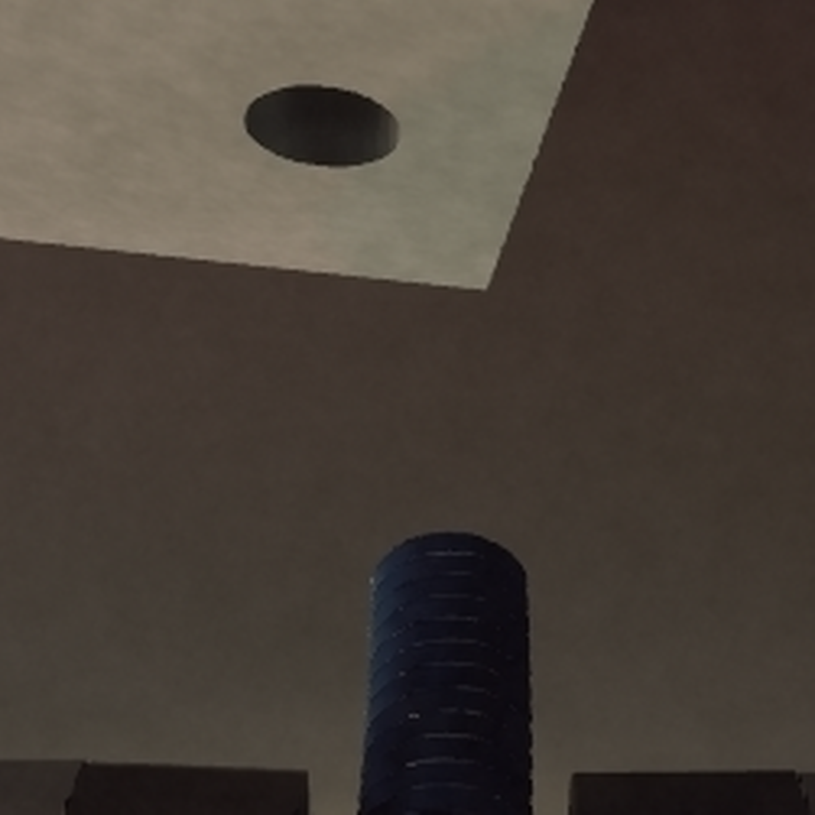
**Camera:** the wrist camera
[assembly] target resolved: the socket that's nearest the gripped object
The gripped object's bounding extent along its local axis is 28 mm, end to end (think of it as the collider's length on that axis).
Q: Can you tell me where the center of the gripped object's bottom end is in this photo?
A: (449, 578)
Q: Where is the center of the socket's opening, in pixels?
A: (323, 127)
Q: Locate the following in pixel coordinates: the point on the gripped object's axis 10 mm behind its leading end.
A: (443, 747)
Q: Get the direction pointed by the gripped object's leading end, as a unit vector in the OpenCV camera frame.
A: [0.05, -0.51, 0.86]
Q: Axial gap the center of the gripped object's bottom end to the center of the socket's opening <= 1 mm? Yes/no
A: no
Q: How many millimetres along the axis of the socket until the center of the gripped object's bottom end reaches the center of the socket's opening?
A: 27.8 mm
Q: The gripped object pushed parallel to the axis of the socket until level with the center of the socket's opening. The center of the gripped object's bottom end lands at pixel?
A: (468, 111)
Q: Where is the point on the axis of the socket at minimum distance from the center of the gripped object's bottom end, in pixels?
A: (281, 586)
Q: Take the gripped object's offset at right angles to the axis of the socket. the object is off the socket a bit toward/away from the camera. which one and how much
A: toward, 2.9 mm
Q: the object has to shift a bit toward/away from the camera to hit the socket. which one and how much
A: away, 2.9 mm
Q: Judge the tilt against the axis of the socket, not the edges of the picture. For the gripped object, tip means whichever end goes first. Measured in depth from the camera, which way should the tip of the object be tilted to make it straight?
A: Toward the camera
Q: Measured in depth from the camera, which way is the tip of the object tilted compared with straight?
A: Away from the camera
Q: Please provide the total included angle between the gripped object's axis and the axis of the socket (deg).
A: 23 deg
